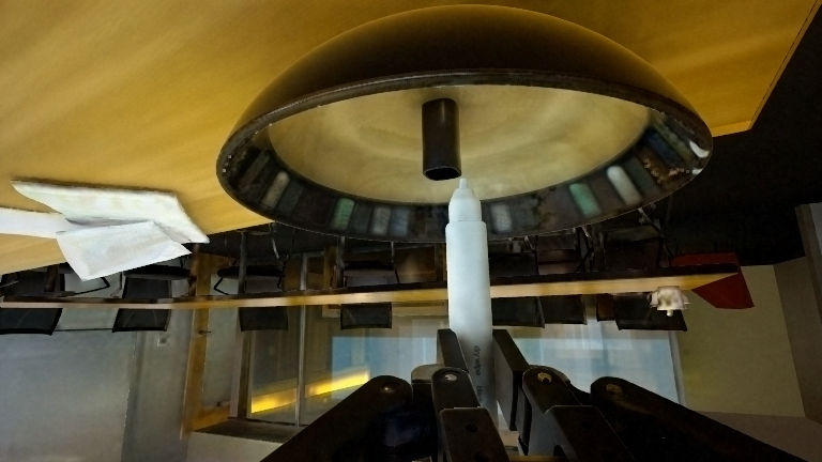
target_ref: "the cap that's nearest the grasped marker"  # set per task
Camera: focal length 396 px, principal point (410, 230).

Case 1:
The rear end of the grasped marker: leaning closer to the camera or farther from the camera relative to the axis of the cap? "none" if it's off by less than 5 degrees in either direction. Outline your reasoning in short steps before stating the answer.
If it were straight, the grasped marker would be seen about 70° from end-on
It's seen about 63° from end-on
Its rear end leans 70 - 63 = 7° closer to the camera, so its leading end points farther from the camera
Answer: closer

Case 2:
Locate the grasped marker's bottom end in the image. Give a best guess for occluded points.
(463, 178)

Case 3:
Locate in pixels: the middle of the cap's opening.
(442, 173)

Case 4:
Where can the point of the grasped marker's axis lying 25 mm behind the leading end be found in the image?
(465, 227)

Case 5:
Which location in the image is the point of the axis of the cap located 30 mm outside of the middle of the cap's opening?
(444, 234)

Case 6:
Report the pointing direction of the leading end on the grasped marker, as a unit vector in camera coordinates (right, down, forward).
[0.00, -0.94, 0.34]

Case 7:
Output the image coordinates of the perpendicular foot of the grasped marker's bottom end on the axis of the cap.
(442, 178)

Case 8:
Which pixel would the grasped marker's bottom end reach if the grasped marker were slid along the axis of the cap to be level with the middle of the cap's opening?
(462, 173)
